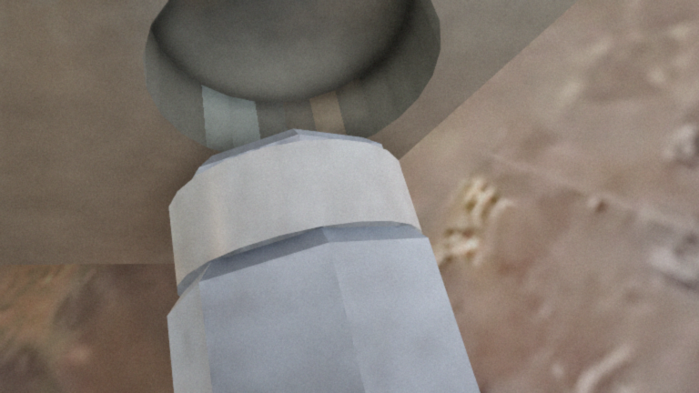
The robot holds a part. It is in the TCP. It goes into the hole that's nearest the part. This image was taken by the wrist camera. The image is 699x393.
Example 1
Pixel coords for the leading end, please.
[286, 180]
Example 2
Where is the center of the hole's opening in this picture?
[301, 80]
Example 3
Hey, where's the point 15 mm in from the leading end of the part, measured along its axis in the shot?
[311, 294]
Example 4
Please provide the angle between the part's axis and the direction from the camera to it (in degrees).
64
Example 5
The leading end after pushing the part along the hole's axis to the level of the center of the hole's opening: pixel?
[279, 140]
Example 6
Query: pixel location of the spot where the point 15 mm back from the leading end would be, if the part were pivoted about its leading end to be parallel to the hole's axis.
[306, 293]
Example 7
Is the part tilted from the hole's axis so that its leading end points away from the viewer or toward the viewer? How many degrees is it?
4° toward
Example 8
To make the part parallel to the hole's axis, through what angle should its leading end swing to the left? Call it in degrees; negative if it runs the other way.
-2
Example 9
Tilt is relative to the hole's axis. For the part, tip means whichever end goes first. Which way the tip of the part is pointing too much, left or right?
It points too much to the left.
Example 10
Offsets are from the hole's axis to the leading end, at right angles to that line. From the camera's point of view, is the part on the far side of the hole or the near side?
The far side
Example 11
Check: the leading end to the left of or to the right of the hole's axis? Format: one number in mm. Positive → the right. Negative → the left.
-4.0
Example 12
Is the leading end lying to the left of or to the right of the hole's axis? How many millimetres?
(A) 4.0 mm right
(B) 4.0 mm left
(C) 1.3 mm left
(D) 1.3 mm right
B
